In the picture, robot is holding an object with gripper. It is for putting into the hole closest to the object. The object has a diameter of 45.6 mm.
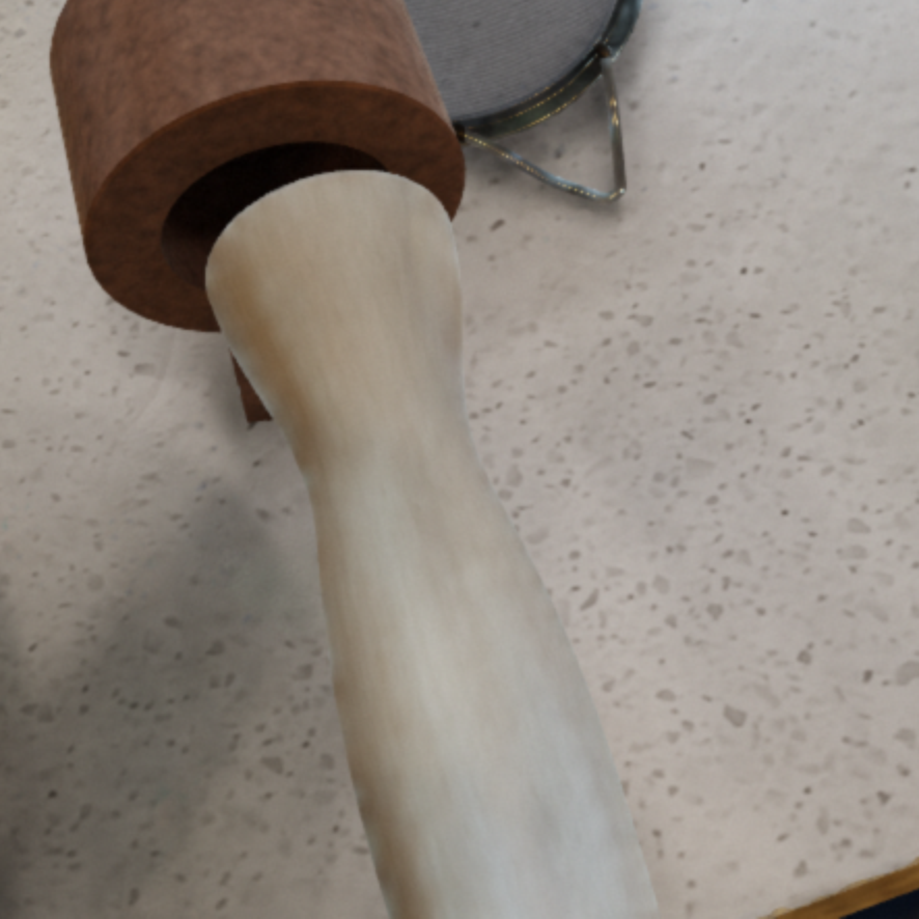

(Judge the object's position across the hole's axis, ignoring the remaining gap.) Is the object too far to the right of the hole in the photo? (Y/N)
Y
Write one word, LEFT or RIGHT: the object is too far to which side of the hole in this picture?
RIGHT
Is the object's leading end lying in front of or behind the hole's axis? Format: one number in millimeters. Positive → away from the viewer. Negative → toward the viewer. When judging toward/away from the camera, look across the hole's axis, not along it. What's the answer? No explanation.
-8.9
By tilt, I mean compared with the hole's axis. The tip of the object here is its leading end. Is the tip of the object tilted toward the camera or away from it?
away
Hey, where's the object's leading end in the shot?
(325, 249)
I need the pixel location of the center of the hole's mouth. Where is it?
(281, 225)
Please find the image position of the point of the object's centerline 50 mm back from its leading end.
(395, 484)
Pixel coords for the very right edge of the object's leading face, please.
(440, 216)
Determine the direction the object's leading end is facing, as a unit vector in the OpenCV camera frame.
[-0.24, -0.83, 0.50]
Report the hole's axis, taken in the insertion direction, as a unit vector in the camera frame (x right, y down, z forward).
[-0.26, -0.86, 0.44]
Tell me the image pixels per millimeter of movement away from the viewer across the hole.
3.1
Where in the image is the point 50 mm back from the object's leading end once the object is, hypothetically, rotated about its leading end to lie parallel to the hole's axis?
(399, 492)
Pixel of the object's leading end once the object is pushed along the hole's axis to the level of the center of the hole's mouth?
(306, 188)
